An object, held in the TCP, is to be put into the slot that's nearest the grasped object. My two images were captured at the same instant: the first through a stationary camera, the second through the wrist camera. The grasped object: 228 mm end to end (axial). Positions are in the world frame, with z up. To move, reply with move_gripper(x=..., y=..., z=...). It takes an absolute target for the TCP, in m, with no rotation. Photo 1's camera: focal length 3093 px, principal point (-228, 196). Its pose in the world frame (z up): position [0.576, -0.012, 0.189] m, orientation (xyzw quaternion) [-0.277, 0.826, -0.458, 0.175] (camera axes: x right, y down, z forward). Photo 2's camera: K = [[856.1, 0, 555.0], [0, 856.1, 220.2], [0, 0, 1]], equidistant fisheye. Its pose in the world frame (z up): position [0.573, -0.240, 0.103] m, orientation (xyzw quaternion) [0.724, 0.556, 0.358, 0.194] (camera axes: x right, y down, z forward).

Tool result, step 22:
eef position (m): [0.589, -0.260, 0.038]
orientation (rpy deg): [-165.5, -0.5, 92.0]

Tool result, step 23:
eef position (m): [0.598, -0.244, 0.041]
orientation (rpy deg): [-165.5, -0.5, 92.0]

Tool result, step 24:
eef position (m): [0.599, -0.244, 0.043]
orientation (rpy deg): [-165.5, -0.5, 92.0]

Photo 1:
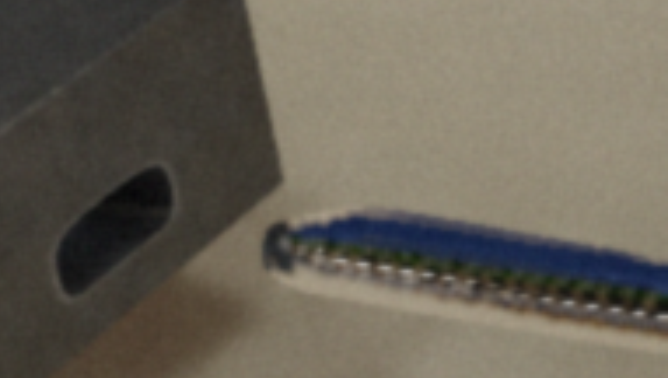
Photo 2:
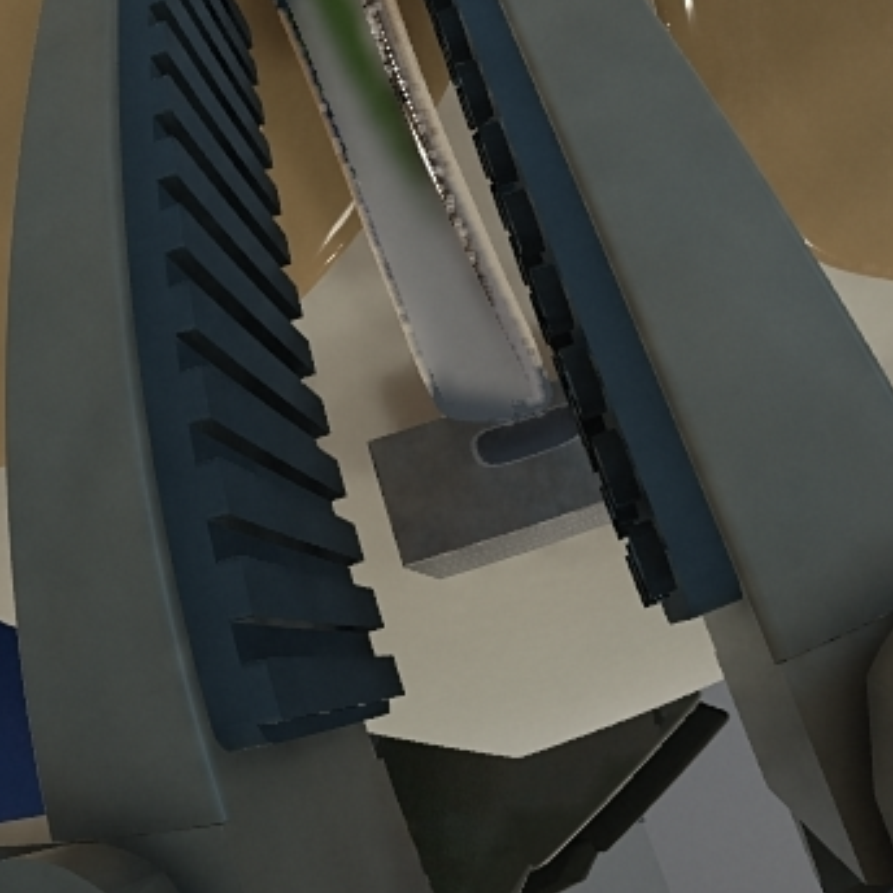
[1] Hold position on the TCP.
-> move_gripper(x=0.599, y=-0.244, z=0.043)
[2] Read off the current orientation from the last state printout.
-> [-165.5, -0.5, 92.0]
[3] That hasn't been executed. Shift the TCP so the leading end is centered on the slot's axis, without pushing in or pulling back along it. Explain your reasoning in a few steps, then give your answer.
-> Now at [0.599, -0.244, 0.043]
Move by [0.000, 0.004, 0.002]
x: 0.599 + 0.000 = 0.599
y: -0.244 + 0.004 = -0.240
z: 0.043 + 0.002 = 0.045
Answer: move_gripper(x=0.599, y=-0.240, z=0.045)
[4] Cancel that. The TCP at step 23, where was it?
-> [0.598, -0.244, 0.041]
